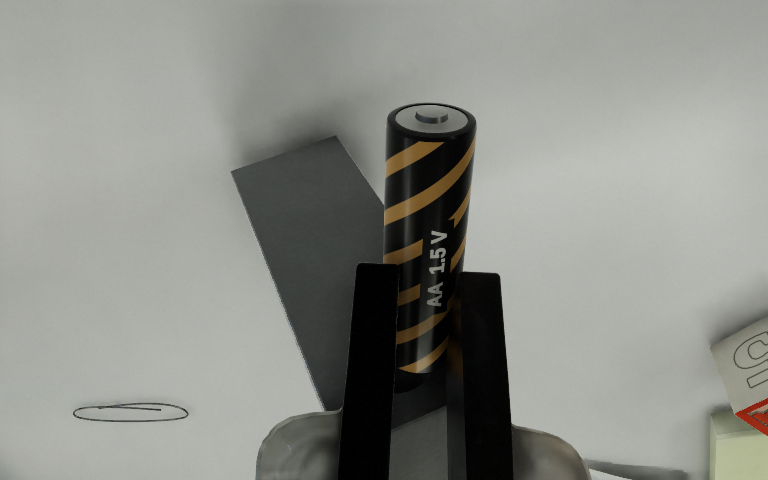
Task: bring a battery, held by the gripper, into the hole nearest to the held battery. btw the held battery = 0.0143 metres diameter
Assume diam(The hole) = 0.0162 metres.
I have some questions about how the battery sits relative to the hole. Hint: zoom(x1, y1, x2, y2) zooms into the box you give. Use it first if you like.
zoom(250, 140, 590, 480)
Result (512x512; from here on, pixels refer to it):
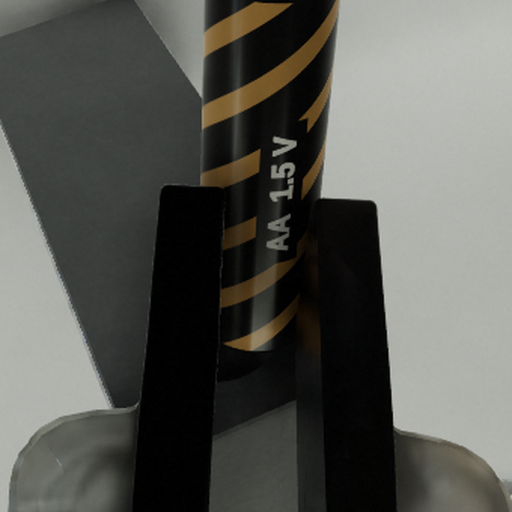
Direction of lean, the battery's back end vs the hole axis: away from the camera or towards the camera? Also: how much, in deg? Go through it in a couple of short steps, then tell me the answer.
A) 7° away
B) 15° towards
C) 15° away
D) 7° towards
Leading end at (253,316)
30 mm back along its center line: (264,120)
If it were straight, that would be at (223,146)
The difference has a component of 21.6 px away from the camera
At about 5.8 px/mm, that's 21.6 / 5.8 = 3.7 mm
Its back end leans asin(3.7 / 30) = 7° that way, so its leading end points towards the camera
So: A
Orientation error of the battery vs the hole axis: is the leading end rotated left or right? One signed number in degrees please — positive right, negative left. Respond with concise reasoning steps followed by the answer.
Leading end at (253,316)
30 mm back along its center line: (264,120)
If it were straight, that would be at (223,146)
The difference has a component of 46.8 px right
At about 8.91 px/mm, that's 46.8 / 8.91 = 5.3 mm
Its back end leans asin(5.3 / 30) = 10° that way, so its leading end points left
So: -10
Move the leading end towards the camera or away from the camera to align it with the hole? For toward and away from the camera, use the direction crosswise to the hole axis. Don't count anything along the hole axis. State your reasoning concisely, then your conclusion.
Leading end at (253,316), hole at (220,331)
Gap along the axis ≈ 3.1 mm
Pushed straight in, it lands at (255,331)
Its miss has a component of 6.9 px towards the camera
Scale that way ≈ 6.0 px/mm
Offset = 6.9 / 6.0 = 1.2 mm
So: away
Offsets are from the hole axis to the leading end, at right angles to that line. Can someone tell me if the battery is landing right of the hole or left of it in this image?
It's landing right of it.
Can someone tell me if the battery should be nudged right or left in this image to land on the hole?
It should be nudged left.
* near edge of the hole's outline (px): (229,380)
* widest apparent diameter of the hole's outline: 121 px
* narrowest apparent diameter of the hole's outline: 96 px
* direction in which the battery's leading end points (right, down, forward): [-0.01, 0.84, 0.55]
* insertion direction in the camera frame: [0.15, 0.74, 0.66]
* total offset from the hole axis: 4.8 mm
